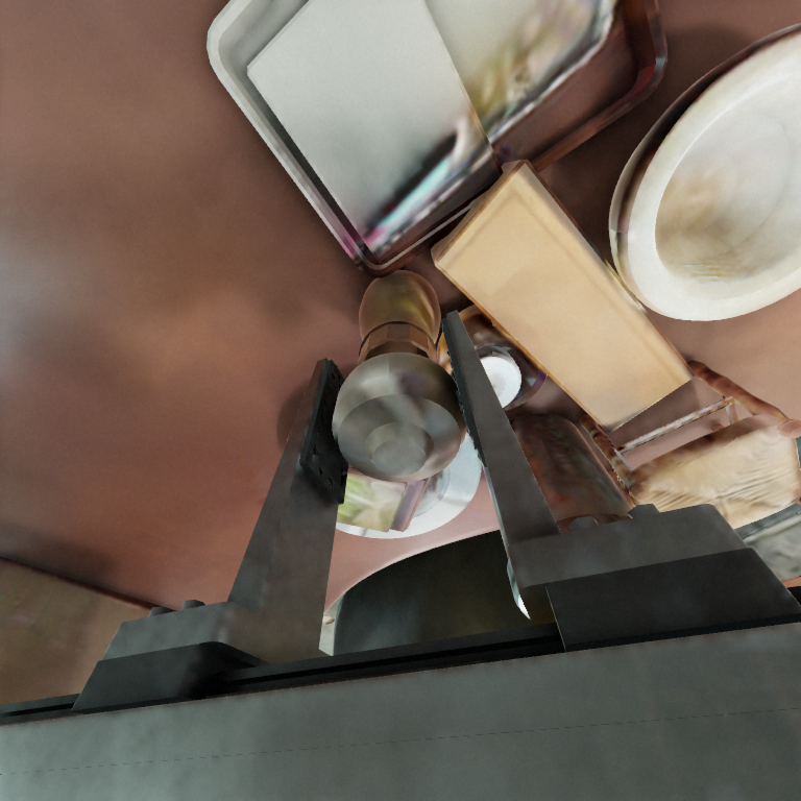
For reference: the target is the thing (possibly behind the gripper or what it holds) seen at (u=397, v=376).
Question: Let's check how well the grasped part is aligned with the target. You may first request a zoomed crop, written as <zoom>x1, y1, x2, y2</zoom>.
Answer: <zoom>250, 210, 520, 480</zoom>
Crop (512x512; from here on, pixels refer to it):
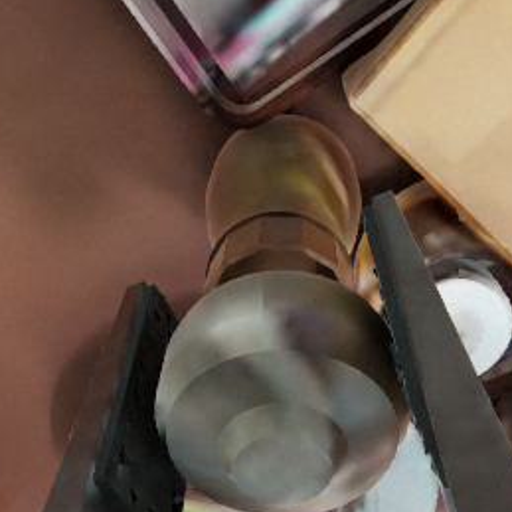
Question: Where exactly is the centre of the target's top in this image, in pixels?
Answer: (278, 315)
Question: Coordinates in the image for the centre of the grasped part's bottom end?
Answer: (282, 365)
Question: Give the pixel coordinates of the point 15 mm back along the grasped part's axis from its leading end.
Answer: (282, 421)
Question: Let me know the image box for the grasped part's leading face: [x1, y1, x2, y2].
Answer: [171, 268, 394, 445]
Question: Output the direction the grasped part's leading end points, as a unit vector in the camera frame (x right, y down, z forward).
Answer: [0.00, -0.62, 0.79]
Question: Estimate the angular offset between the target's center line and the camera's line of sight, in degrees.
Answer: 28
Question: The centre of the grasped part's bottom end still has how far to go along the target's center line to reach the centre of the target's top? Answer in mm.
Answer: 34.8 mm
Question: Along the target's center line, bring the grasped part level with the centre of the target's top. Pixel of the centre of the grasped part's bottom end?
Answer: (285, 283)
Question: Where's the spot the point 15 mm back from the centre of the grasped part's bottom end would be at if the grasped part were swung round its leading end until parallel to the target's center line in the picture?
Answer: (281, 414)
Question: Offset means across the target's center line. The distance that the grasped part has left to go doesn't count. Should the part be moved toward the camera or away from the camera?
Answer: away from the camera
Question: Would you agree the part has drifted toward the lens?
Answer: Yes
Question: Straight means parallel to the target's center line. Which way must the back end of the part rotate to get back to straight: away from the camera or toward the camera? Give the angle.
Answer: Toward the camera, 6°
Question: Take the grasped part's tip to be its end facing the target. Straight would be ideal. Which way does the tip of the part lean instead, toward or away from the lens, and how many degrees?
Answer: Toward the lens, 6°
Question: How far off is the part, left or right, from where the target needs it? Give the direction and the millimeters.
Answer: 1.3 mm right
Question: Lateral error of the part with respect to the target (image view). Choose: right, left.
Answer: Right
